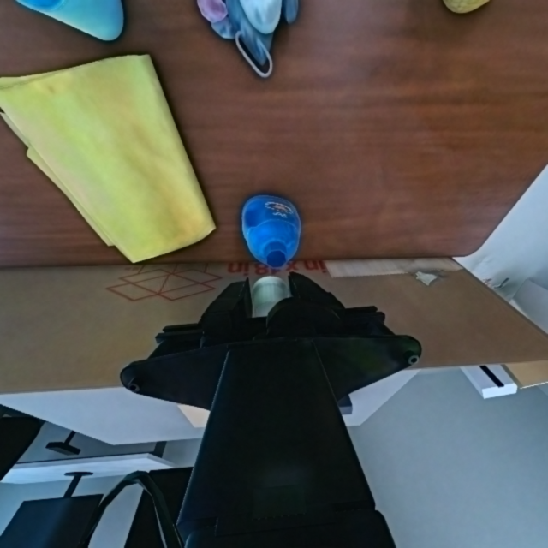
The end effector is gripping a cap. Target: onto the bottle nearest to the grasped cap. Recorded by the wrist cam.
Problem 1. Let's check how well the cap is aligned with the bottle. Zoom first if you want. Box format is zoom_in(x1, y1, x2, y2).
zoom_in(200, 210, 310, 320)
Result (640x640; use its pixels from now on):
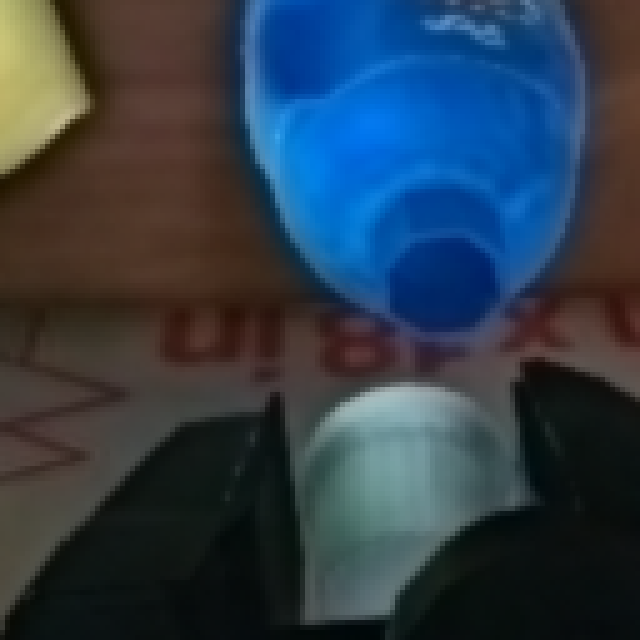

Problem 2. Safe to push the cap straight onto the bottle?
Not yet. Swing the cap's tail end 5° away from the camera, pivoting on its leading end. Move the cap 7 mm right and 5 mm towards the camera. Then guide it straight on.

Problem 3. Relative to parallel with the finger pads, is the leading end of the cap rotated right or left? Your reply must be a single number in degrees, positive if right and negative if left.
0
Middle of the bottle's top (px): [443, 286]
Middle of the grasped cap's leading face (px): [407, 467]
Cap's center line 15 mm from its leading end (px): [413, 549]
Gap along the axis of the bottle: 33 mm
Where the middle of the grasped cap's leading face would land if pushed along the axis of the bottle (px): [398, 318]
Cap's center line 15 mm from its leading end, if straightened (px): [413, 558]
